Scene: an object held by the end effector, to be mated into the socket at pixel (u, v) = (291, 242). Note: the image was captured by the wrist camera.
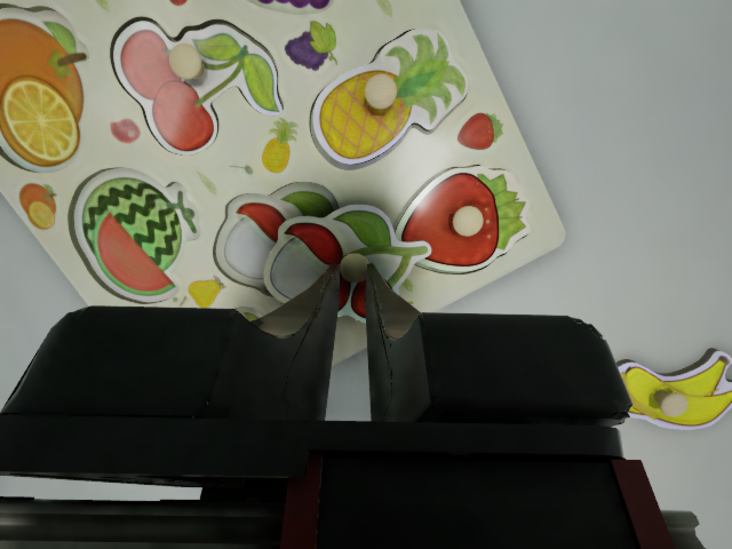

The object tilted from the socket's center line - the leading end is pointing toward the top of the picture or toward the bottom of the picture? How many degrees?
1° down
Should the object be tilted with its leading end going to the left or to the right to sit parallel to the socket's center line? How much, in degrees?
1° right
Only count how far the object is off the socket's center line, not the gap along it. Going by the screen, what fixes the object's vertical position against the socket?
Bring it higher
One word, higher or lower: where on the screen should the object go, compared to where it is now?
higher
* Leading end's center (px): (346, 262)
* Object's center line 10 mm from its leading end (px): (344, 266)
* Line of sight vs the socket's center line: 15°
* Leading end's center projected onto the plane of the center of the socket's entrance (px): (346, 261)
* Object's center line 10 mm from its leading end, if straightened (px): (344, 266)
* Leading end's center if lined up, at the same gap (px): (288, 243)
